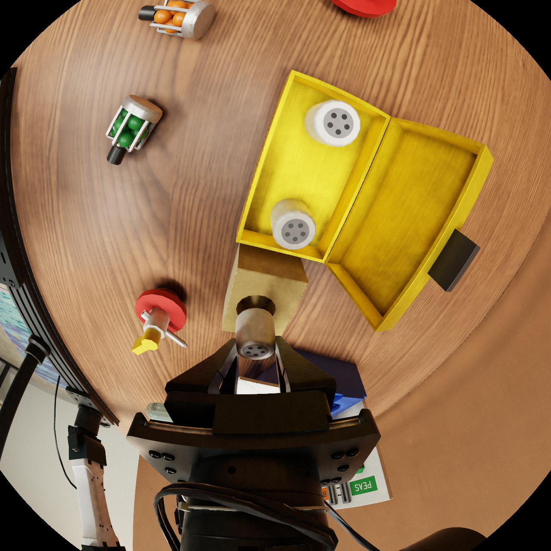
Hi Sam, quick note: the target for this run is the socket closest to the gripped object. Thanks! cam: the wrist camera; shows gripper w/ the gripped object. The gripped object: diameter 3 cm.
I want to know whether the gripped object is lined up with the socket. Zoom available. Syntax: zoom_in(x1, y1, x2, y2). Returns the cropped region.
zoom_in(210, 260, 310, 360)
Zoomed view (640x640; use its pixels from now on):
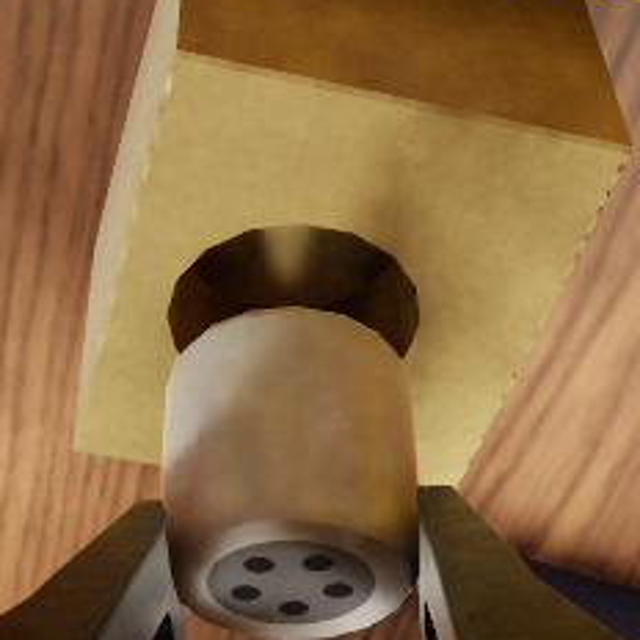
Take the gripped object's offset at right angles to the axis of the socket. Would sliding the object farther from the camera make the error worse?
Yes
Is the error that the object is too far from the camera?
Yes
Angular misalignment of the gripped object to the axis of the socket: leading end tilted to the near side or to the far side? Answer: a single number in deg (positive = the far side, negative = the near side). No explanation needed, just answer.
-5
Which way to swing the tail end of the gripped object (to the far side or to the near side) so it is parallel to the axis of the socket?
near side
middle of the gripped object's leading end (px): x=290, y=378
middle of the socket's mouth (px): x=294, y=319
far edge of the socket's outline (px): x=296, y=405
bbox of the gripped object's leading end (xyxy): [175, 302, 405, 445]
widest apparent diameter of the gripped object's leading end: 230 px
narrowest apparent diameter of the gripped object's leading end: 143 px
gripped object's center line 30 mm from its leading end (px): x=290, y=584
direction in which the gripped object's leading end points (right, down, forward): [-0.06, -0.65, 0.75]
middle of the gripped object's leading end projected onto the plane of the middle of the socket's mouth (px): x=289, y=360
